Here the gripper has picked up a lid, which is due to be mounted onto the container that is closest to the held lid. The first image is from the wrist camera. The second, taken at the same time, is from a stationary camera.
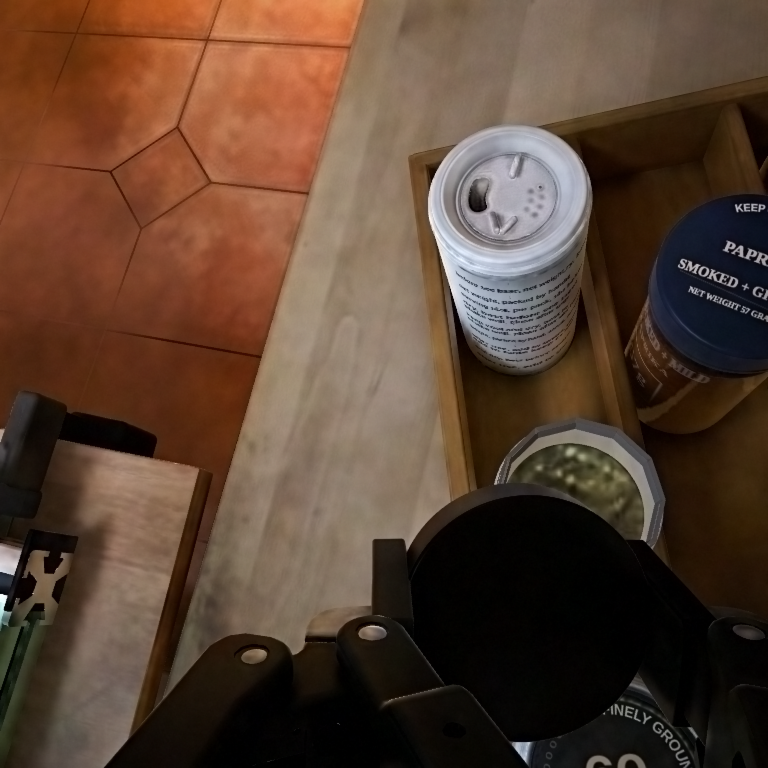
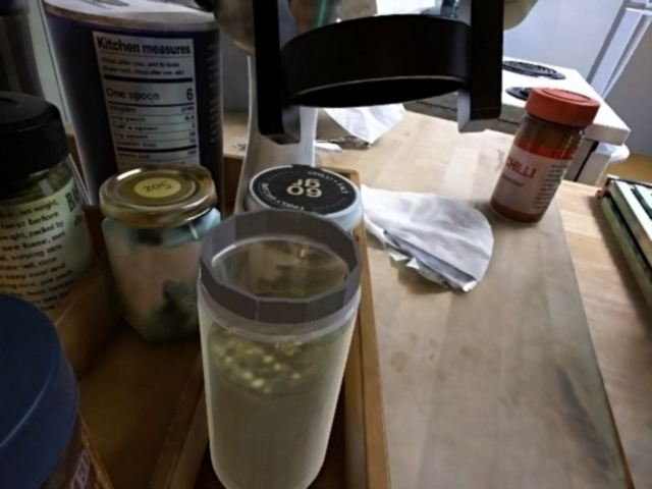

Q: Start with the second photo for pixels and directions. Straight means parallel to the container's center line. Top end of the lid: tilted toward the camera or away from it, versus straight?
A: Away
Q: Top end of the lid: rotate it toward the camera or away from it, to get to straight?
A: Toward
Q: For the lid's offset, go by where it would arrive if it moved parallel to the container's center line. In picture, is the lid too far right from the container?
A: Yes
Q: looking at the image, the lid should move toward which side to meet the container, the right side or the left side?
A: the left side
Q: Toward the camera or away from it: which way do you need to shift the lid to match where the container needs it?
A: Toward
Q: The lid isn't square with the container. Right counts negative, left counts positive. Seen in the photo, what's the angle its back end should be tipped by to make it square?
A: -12°
